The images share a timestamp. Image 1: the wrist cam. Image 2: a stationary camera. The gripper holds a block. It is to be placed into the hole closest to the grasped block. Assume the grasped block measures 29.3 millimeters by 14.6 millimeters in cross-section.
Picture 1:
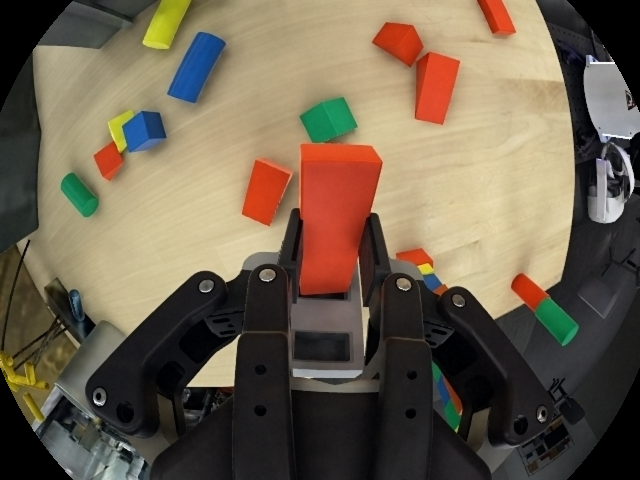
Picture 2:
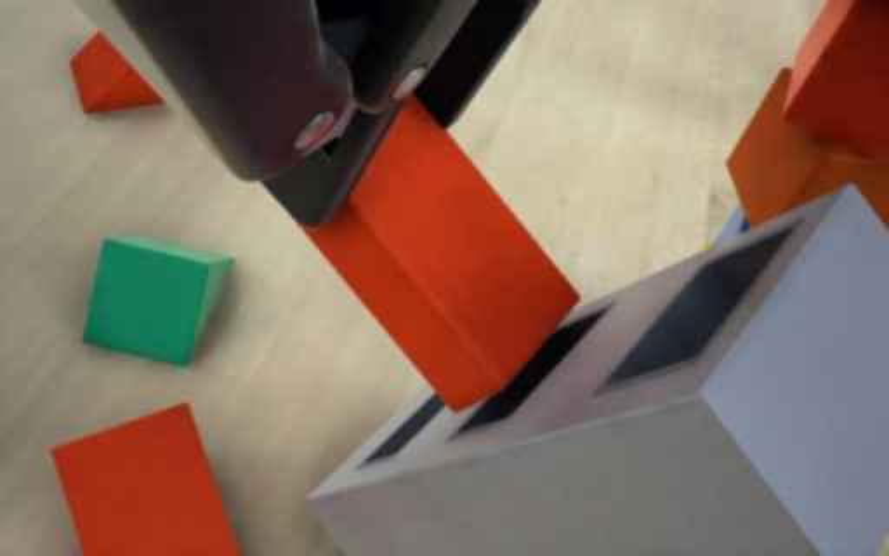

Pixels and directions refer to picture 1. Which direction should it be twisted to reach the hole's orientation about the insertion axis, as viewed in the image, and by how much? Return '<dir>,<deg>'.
clockwise,8
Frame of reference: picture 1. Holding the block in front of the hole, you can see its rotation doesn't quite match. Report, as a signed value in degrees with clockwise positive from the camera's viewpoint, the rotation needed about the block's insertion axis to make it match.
+8 degrees
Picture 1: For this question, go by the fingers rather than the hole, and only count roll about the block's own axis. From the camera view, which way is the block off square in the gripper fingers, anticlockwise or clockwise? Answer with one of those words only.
anticlockwise
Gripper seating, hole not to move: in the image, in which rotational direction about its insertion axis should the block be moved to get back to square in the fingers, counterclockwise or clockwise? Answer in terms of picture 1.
Clockwise
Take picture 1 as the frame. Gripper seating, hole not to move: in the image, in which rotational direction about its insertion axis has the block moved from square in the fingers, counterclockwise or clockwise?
Counterclockwise
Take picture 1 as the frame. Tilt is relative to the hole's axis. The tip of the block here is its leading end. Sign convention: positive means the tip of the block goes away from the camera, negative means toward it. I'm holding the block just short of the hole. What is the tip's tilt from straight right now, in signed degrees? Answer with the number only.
-2
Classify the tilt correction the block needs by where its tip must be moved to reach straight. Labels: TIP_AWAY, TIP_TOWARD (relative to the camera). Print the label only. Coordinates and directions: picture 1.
TIP_AWAY
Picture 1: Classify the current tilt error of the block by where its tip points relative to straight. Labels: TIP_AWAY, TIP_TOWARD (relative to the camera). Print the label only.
TIP_TOWARD
